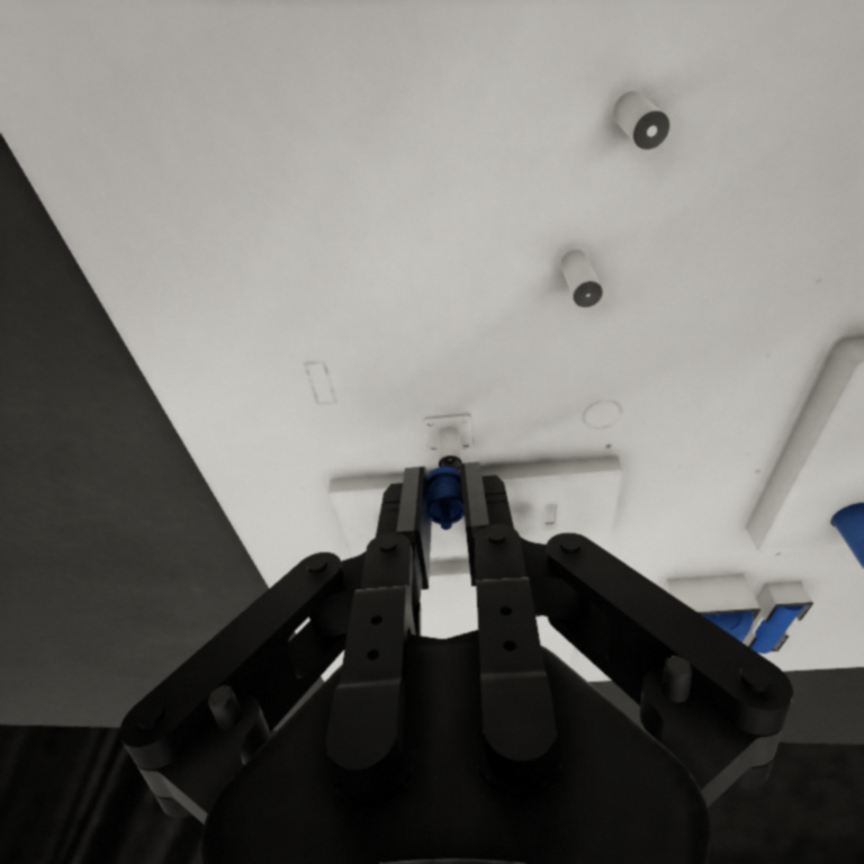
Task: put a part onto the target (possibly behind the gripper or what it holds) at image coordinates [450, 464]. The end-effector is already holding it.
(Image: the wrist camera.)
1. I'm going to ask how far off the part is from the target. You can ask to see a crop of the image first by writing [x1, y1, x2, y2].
[380, 430, 510, 560]
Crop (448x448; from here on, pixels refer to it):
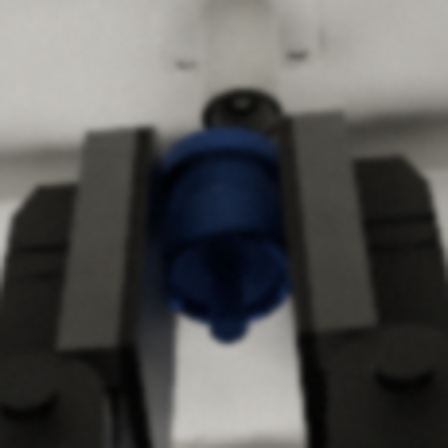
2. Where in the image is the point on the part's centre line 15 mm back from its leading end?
[228, 279]
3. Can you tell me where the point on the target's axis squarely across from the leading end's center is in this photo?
[244, 158]
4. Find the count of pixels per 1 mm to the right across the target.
9.8
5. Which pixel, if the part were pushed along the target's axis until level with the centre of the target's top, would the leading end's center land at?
[222, 140]
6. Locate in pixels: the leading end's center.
[223, 178]
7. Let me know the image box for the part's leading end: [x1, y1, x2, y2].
[153, 123, 294, 230]
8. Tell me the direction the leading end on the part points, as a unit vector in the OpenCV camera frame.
[-0.01, -0.57, 0.82]
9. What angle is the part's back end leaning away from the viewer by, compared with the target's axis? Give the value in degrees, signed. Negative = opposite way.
-9
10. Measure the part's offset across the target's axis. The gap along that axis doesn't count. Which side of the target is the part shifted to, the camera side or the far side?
The far side, 3 mm.
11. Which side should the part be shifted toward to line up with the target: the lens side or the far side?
the lens side
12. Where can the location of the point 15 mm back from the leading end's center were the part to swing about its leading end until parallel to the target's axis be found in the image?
[228, 295]
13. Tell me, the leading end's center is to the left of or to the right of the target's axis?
left
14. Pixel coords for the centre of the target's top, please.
[242, 120]
